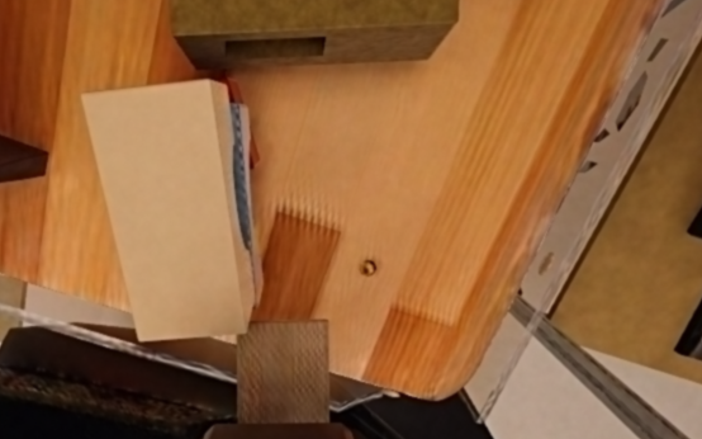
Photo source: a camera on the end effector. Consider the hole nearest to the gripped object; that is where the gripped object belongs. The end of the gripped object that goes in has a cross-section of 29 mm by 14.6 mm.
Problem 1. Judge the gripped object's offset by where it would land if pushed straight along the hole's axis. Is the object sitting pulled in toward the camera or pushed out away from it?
Pulled in toward the camera, 6.6 mm.

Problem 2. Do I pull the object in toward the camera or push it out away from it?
Push it out away from the camera, 6.6 mm.

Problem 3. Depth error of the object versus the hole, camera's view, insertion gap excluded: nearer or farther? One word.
nearer

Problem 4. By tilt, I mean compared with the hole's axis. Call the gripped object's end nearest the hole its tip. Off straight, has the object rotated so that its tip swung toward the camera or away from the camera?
Away from the camera

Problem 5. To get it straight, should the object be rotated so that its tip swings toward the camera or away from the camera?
Toward the camera
